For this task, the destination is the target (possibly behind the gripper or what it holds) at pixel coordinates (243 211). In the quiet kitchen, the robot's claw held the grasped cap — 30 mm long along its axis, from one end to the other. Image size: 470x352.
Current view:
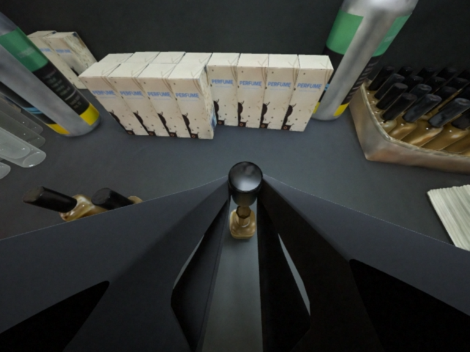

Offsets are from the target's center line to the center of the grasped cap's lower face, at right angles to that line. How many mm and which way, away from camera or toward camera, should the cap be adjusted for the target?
3.3 mm toward the camera.
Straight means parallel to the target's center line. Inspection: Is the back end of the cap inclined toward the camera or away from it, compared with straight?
The back end is inclined 7° toward the camera.
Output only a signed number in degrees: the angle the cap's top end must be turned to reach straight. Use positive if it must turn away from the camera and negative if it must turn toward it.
7
